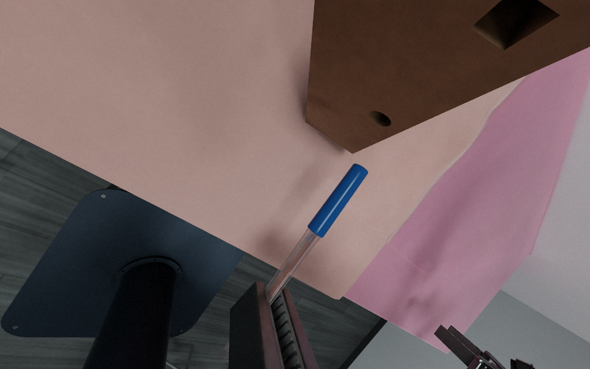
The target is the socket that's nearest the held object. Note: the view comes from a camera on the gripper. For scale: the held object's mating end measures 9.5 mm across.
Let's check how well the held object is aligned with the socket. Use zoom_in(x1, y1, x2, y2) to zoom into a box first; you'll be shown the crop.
zoom_in(280, 50, 450, 220)
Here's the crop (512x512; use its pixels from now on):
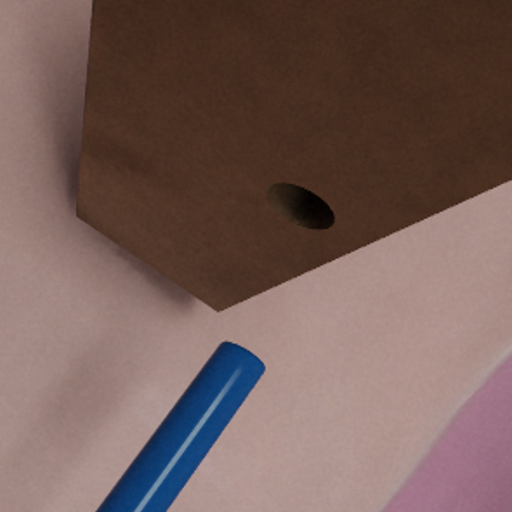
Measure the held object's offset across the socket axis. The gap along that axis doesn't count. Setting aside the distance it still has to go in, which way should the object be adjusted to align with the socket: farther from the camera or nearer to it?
Nearer
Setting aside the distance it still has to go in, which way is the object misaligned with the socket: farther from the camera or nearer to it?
Farther
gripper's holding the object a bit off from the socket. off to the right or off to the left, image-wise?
to the right
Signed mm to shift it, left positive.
6.2 mm
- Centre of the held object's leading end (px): (245, 353)
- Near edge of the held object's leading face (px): (249, 348)
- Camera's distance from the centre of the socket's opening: 10.1 cm
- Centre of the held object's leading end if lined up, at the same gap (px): (218, 324)
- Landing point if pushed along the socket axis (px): (321, 243)
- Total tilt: 1 deg
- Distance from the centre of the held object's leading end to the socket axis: 9.6 mm
